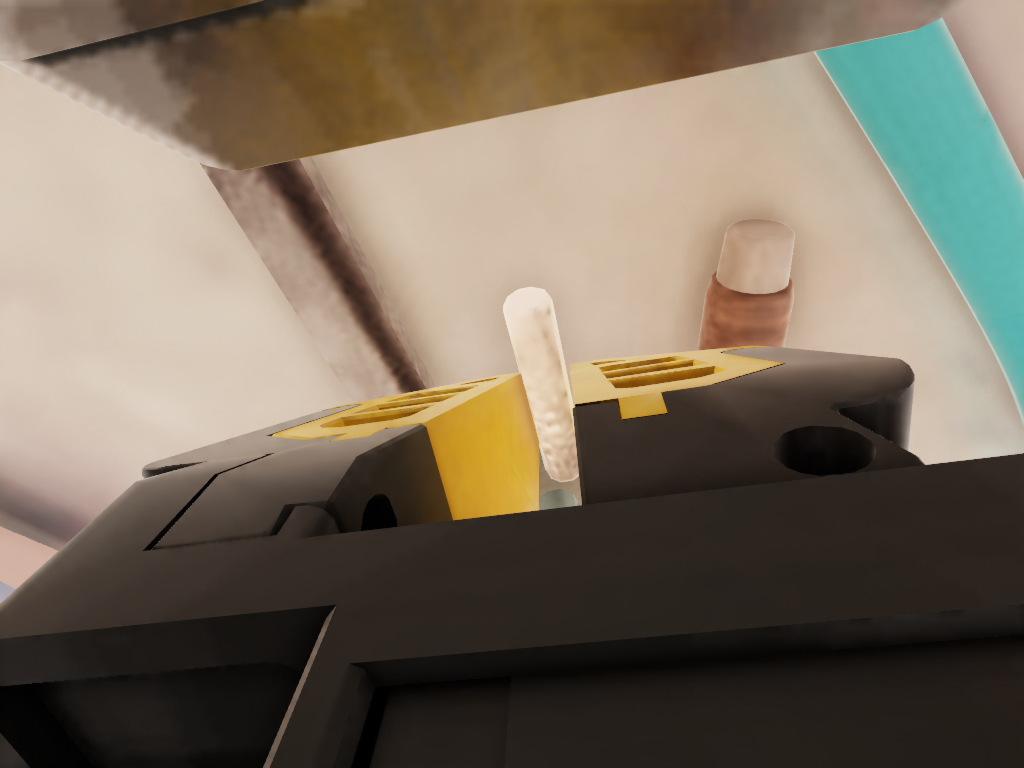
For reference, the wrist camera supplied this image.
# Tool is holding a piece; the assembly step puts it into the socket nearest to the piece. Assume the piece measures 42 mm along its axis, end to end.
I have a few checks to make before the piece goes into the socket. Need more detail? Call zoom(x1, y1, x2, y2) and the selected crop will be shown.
zoom(430, 320, 710, 600)
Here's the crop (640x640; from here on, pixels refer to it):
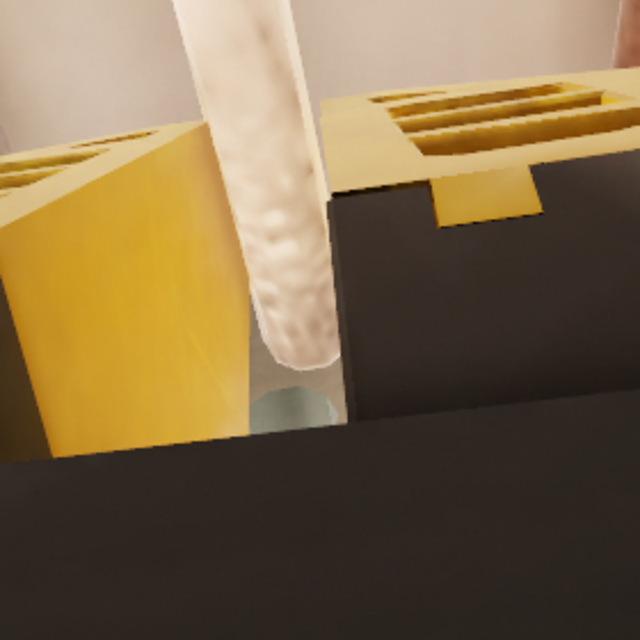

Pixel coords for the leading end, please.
(310, 342)

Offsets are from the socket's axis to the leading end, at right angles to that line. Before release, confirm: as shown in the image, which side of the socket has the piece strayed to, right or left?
Right

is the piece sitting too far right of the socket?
yes

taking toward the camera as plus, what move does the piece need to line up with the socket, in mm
-3.2 mm

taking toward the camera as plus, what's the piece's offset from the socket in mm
+3.2 mm

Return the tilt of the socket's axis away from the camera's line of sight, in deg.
44.6°

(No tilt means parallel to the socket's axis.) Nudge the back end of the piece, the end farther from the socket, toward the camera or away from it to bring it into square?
Away from it

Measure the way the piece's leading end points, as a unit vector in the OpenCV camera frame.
[0.20, 0.73, 0.65]

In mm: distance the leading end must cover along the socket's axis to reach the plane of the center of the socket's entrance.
12.3 mm

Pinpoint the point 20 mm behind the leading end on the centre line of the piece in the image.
(272, 180)

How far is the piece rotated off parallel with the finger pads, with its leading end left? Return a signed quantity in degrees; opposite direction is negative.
-0.3

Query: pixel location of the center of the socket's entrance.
(287, 423)

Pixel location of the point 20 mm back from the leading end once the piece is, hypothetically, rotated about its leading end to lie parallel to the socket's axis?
(269, 160)
